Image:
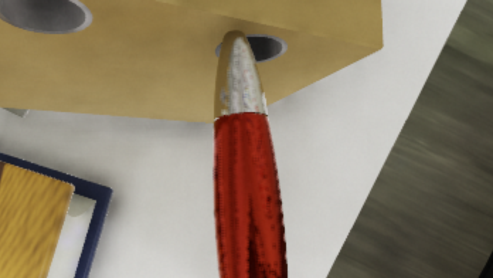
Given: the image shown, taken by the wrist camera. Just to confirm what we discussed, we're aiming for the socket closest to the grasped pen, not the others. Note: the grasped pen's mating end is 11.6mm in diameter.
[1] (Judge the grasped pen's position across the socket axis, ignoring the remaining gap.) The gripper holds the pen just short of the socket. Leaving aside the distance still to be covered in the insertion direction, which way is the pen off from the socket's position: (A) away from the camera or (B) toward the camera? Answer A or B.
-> B
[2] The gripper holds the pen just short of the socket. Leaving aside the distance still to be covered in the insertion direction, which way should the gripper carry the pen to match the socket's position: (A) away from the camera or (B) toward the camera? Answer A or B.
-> A
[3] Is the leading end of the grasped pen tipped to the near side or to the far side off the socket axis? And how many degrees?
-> 1° to the near side
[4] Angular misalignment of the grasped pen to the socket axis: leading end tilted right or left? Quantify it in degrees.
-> 1° left
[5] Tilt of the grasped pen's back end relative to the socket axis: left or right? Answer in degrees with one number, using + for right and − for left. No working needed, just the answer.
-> 1
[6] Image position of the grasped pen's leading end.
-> (234, 33)
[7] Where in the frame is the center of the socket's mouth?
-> (251, 50)
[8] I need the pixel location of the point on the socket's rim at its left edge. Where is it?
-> (220, 52)
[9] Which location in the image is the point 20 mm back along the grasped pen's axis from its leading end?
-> (243, 146)
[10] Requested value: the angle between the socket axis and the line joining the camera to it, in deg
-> 69
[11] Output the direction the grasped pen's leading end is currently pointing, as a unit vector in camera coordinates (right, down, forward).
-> [-0.08, -0.99, -0.08]
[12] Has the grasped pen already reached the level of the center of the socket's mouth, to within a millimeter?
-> Yes
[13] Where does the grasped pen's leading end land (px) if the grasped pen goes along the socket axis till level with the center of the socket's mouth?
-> (234, 30)
